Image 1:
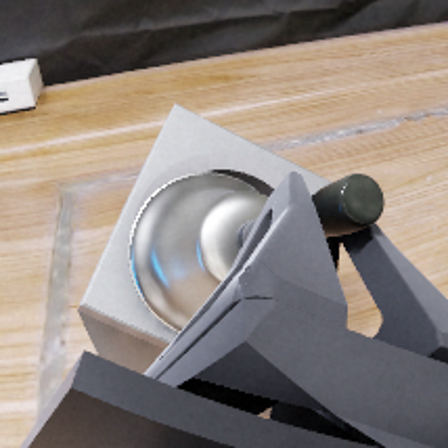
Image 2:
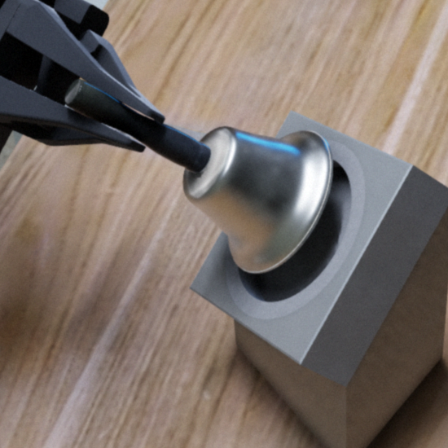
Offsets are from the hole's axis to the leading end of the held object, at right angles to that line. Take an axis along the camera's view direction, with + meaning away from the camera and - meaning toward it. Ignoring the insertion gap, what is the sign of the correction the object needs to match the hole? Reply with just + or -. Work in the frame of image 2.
-
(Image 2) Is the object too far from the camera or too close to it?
Too far from the camera, by 10 mm.
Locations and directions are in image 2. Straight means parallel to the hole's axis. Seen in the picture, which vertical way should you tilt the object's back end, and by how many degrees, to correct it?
Up, 2°
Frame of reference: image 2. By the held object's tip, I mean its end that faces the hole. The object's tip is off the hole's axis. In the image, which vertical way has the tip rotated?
Up
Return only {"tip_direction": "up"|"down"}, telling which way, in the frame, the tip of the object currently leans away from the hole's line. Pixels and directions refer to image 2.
{"tip_direction": "up"}
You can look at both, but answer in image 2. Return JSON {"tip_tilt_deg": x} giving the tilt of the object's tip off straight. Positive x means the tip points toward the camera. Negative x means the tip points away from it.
{"tip_tilt_deg": 4}
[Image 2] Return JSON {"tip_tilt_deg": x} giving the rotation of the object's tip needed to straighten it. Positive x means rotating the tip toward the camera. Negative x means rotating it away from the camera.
{"tip_tilt_deg": -4}
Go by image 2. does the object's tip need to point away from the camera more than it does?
yes
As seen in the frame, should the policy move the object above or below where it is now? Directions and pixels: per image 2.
Below
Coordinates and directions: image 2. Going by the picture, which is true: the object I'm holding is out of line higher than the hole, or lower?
higher
